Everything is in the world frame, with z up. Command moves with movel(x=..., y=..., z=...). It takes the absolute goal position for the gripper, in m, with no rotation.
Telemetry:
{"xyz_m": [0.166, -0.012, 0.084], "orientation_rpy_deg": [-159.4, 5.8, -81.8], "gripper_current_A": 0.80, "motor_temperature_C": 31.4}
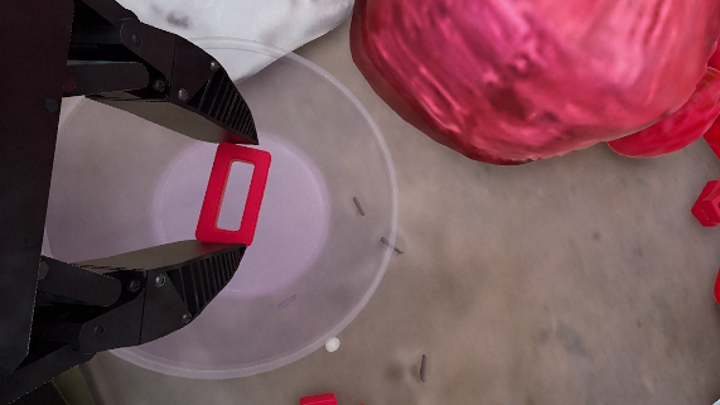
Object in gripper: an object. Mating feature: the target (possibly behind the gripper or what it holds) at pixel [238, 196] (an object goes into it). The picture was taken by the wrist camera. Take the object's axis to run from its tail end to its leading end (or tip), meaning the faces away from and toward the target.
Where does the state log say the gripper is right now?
[0.166, -0.012, 0.084]
